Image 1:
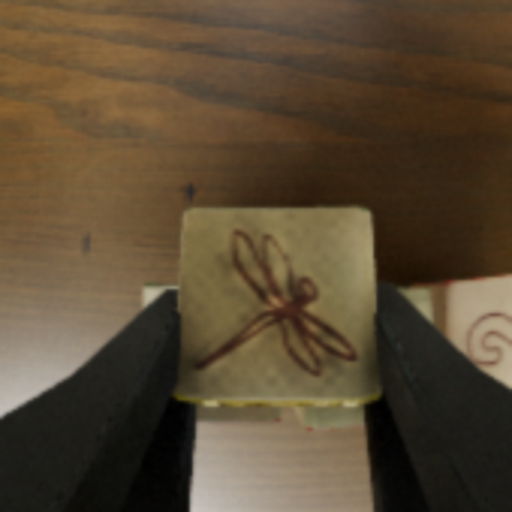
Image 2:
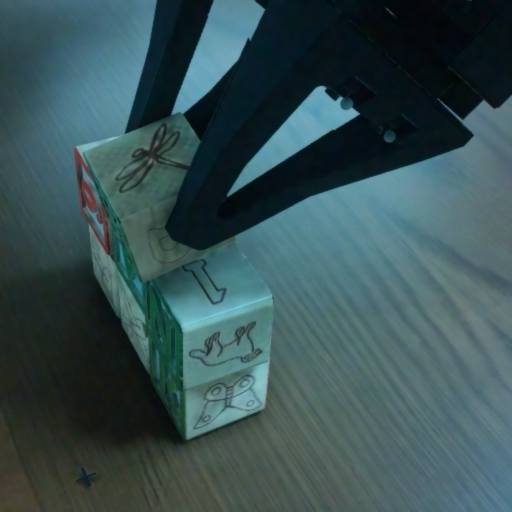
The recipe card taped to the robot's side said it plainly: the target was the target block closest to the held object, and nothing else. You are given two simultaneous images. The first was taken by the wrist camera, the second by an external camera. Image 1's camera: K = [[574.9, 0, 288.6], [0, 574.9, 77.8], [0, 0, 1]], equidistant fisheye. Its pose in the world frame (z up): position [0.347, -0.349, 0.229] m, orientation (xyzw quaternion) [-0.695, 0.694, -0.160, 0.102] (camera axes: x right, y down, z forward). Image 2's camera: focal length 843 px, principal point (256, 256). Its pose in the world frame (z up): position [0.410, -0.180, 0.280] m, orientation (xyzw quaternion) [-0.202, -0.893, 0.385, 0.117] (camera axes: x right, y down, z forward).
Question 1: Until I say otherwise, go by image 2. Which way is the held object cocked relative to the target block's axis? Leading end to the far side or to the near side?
far side
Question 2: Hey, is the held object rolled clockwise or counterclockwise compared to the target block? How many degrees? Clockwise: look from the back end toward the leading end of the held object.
clockwise, 1°
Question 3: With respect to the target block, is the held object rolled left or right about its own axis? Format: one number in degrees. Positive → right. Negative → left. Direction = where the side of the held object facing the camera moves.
-1
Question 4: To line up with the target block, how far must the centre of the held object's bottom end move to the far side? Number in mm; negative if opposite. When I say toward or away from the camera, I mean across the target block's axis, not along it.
-10.7
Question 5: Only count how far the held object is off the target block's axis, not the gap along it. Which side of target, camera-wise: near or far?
Far.
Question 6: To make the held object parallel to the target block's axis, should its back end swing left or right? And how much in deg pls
right, 10°
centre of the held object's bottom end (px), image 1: (281, 331)
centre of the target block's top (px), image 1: (211, 355)
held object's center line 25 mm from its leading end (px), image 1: (277, 307)
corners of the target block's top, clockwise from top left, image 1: (143, 282), (279, 285), (281, 423), (143, 420)
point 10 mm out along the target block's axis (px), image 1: (208, 360)
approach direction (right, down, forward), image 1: [-0.08, 0.36, 0.93]
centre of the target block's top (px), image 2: (207, 279)
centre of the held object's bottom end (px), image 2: (170, 230)
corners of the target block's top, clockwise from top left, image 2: (141, 262), (232, 236), (275, 296), (179, 327)
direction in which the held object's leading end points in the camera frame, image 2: [0.10, 0.60, 0.79]
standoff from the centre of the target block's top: 9.8 mm
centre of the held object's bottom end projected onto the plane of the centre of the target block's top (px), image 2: (171, 254)
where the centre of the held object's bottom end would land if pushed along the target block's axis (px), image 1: (278, 328)
